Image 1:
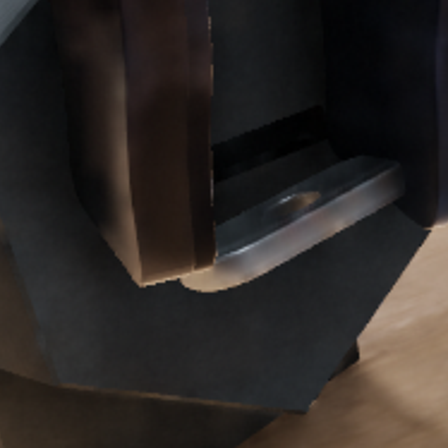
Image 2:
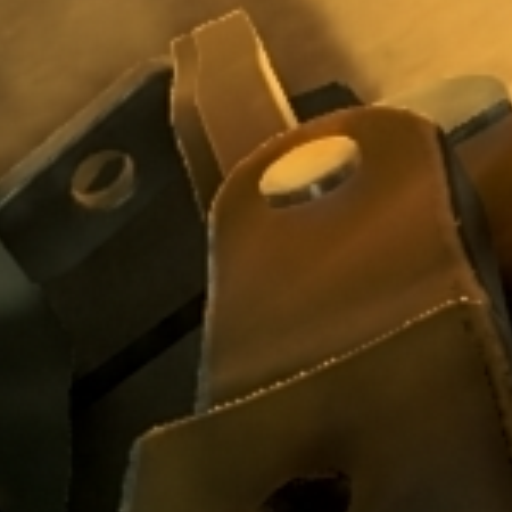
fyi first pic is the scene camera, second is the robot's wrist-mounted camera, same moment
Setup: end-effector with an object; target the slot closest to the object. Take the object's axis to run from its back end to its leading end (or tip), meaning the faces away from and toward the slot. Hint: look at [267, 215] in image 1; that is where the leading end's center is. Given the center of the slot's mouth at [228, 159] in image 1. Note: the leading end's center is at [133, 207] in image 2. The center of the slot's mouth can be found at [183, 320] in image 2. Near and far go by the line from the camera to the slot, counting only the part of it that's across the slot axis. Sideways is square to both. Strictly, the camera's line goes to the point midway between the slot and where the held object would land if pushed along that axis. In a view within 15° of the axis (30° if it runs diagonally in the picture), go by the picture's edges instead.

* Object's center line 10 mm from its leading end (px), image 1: [327, 221]
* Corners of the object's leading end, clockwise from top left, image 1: [164, 252], [351, 154], [361, 182], [177, 282]
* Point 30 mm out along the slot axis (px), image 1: [409, 155]
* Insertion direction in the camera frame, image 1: [-0.55, -0.09, 0.83]
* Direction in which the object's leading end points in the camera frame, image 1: [-0.56, -0.12, 0.82]
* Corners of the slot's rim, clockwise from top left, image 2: [70, 386], [287, 225], [302, 248], [79, 412]
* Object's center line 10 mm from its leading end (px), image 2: [63, 135]
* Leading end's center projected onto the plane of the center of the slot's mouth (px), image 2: [195, 270]
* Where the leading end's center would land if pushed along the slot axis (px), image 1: [216, 213]
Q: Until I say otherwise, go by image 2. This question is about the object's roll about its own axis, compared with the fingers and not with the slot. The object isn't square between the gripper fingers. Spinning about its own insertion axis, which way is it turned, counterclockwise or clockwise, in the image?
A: counterclockwise
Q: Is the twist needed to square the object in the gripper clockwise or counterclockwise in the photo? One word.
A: clockwise
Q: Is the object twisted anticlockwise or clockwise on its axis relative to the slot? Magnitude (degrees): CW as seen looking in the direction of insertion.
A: 4.8° anticlockwise
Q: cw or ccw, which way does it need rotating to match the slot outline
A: cw
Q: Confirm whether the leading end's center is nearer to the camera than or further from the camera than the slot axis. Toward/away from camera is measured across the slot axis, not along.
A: Further
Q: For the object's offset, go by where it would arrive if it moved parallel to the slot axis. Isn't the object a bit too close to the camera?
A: No
